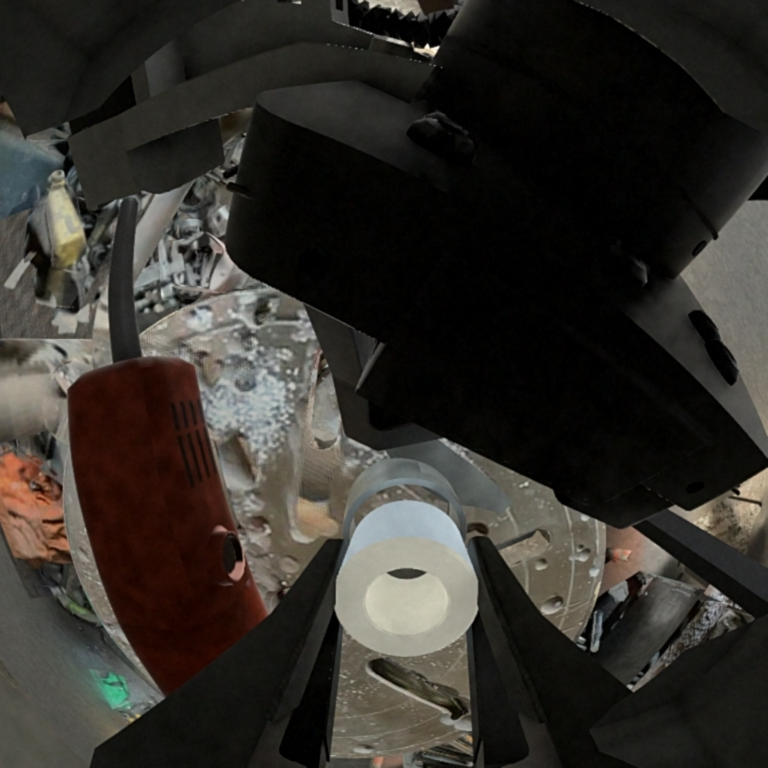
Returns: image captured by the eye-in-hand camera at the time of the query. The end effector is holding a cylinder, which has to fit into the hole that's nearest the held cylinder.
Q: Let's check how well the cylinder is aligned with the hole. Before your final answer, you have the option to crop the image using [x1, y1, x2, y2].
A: [290, 430, 540, 680]
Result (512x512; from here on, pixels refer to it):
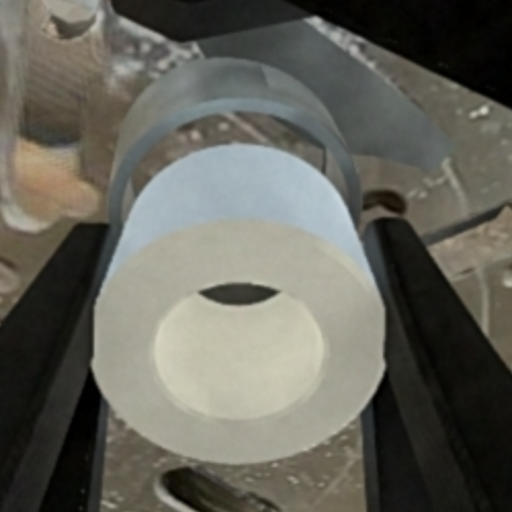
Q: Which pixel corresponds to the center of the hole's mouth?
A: (236, 216)
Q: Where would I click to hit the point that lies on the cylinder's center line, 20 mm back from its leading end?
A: (239, 309)
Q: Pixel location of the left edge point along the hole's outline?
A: (123, 231)
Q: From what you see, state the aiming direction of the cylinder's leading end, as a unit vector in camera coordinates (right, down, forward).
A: [0.06, 0.02, 1.00]
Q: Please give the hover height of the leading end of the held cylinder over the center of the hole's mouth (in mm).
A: 3.6
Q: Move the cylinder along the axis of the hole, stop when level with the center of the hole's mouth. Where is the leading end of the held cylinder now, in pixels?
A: (237, 236)
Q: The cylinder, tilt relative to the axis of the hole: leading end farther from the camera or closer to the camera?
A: Farther
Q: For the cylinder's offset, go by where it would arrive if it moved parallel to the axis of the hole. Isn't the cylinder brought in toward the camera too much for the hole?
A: No
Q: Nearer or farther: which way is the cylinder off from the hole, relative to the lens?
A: Farther
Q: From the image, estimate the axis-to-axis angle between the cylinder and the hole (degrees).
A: 7.6
